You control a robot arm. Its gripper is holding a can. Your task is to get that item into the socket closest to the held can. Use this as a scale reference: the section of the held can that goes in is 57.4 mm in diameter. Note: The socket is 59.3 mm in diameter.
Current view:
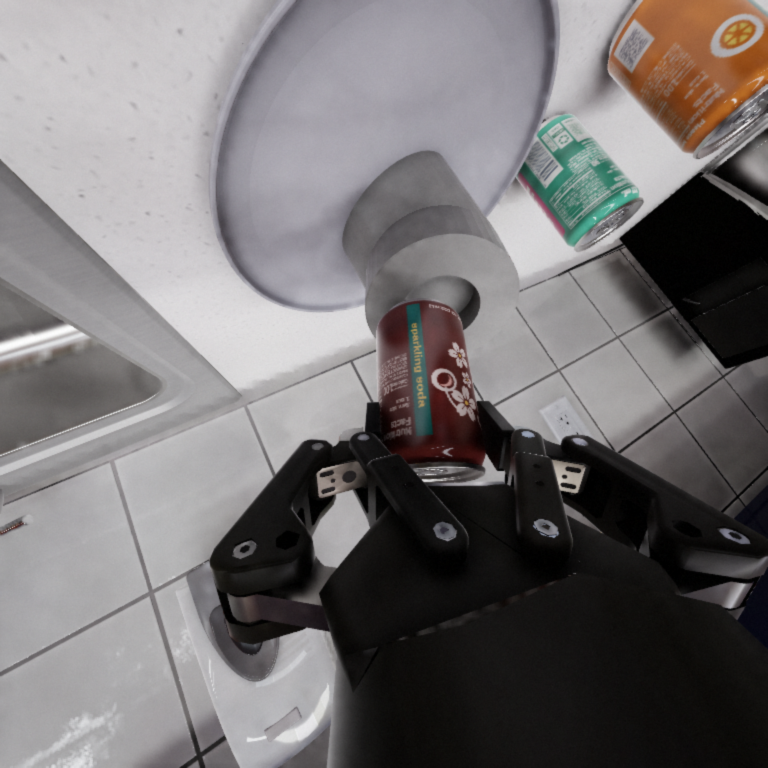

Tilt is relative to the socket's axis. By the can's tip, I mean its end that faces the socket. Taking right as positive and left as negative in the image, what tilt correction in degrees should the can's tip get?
-3°
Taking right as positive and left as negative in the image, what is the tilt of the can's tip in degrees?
3°
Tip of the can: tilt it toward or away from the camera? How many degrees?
Away, 10°
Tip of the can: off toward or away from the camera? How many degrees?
Toward, 10°
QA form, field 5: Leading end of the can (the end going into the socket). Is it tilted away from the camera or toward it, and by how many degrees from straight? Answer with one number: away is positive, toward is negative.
-10°
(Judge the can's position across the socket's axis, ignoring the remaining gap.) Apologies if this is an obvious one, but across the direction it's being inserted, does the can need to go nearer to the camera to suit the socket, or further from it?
further
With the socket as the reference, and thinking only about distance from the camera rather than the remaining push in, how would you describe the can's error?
Closer to the camera than the target
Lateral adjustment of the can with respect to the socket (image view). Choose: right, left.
Right
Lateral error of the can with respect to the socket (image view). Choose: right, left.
Left
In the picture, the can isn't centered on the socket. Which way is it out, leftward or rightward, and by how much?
Leftward, 17.1 mm
